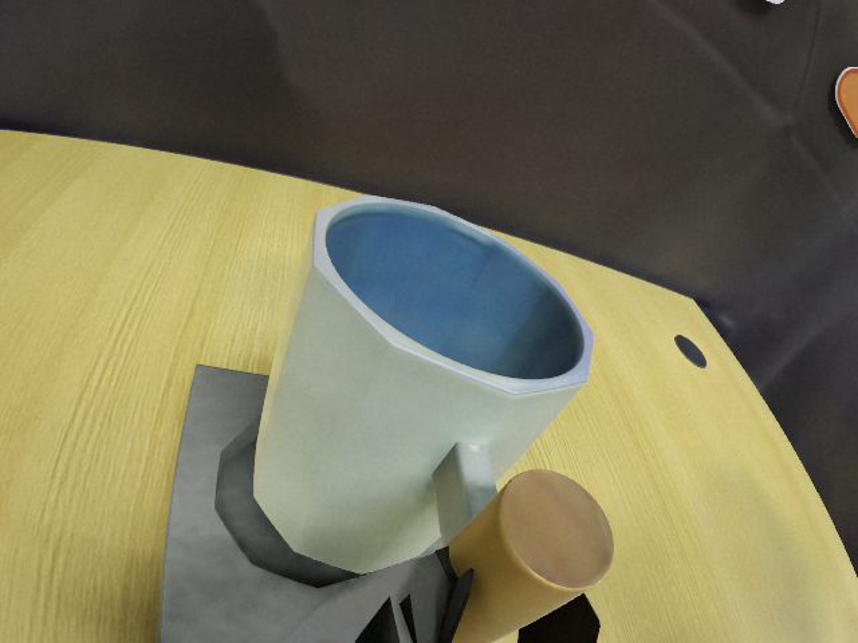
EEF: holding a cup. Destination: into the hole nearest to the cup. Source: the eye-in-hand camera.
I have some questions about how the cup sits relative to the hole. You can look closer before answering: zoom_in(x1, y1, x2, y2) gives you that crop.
zoom_in(190, 123, 710, 643)
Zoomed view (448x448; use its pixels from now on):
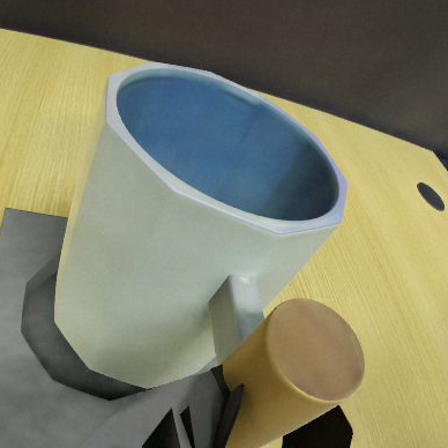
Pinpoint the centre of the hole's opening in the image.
(106, 316)
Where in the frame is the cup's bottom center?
(137, 308)
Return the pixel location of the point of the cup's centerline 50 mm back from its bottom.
(174, 242)
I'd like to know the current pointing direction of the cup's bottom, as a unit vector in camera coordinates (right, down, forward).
[-0.40, 0.75, 0.53]
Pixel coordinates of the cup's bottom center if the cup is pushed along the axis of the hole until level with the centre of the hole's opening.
(131, 320)
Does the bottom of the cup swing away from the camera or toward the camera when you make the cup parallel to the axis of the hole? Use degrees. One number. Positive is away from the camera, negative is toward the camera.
4
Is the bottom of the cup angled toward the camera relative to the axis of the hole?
yes
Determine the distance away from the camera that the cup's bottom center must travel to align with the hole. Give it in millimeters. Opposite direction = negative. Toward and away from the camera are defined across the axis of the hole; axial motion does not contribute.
-4.2
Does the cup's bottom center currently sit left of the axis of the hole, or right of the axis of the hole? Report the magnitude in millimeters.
right, 12.0 mm
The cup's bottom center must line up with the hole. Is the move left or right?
left
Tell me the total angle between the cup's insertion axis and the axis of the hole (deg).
5°
